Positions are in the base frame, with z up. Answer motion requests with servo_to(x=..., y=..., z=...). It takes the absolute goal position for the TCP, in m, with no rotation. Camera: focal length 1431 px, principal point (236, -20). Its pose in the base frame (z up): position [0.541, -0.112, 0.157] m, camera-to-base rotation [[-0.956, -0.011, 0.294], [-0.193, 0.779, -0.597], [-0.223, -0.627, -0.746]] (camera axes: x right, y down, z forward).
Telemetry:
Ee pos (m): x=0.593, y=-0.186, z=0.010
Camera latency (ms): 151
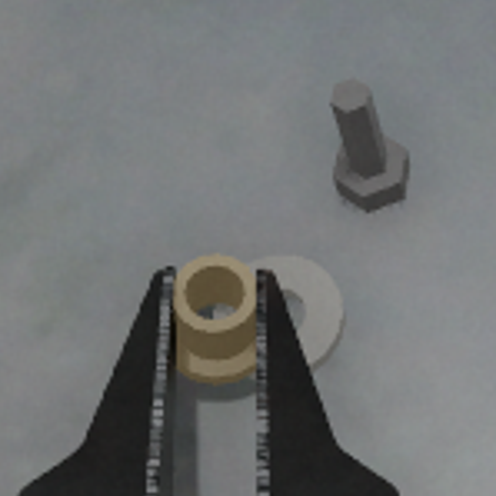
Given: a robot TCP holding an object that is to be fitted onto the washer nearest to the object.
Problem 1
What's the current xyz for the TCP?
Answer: x=0.593, y=-0.186, z=0.010
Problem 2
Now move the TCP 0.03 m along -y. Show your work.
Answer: Now at x=0.593, y=-0.186, z=0.010
Move by x=0.000, y=-0.030, z=0.000
x: 0.593 + 0.000 = 0.593
y: -0.186 - 0.030 = -0.216
z: 0.010 + 0.000 = 0.010
So: servo_to(x=0.593, y=-0.216, z=0.010)
